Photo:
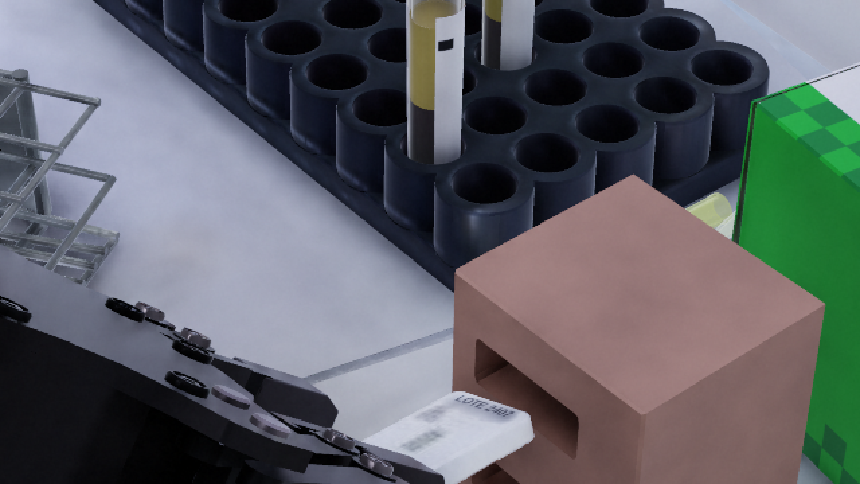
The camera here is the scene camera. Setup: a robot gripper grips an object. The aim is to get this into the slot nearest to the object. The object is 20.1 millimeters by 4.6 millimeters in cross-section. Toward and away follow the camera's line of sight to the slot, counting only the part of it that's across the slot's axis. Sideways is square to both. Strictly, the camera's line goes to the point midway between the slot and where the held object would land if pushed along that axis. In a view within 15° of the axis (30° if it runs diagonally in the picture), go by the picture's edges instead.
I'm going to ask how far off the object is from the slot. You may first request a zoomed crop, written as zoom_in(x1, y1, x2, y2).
zoom_in(380, 254, 610, 484)
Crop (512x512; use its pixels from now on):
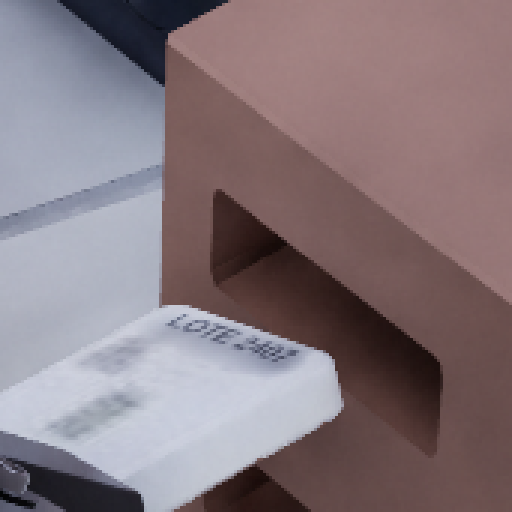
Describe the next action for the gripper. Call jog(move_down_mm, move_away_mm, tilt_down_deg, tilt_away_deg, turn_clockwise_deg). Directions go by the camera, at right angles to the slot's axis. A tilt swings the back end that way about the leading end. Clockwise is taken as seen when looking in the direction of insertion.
jog(0.3, -0.3, 1, 2, 22)
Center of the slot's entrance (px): (323, 321)
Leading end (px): (261, 353)
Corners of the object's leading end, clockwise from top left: (171, 297), (342, 354), (354, 410), (183, 351)
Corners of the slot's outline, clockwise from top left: (213, 183), (443, 363), (436, 463), (209, 282)
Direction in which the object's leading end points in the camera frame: [0.76, -0.37, 0.53]
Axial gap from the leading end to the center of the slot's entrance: 0.006 m
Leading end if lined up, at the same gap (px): (265, 355)
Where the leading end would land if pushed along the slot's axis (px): (319, 319)
